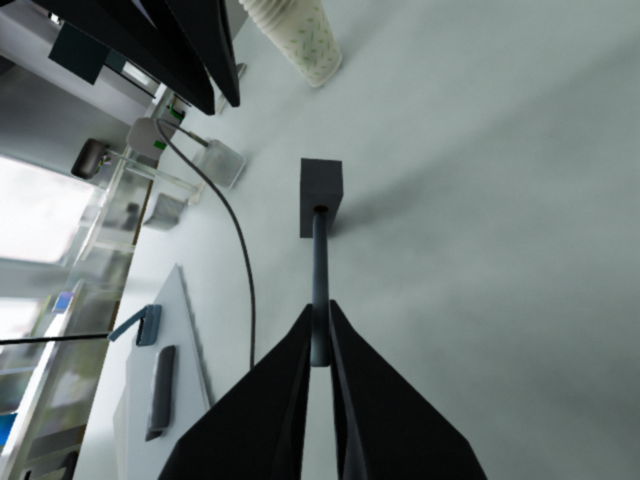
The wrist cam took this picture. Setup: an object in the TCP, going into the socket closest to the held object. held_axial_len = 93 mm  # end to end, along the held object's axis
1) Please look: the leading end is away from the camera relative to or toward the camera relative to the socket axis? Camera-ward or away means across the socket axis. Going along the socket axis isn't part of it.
Away
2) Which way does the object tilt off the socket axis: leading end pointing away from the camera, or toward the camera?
Away
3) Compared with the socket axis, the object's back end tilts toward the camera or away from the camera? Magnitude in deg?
Toward, 13°
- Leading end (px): (320, 216)
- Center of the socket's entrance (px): (320, 209)
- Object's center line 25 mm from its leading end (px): (320, 245)
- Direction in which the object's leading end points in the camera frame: [0.00, -0.83, 0.56]
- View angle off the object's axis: 49°
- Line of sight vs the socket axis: 61°
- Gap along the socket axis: 0.2 cm
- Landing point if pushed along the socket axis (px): (320, 214)
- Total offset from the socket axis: 0.8 cm
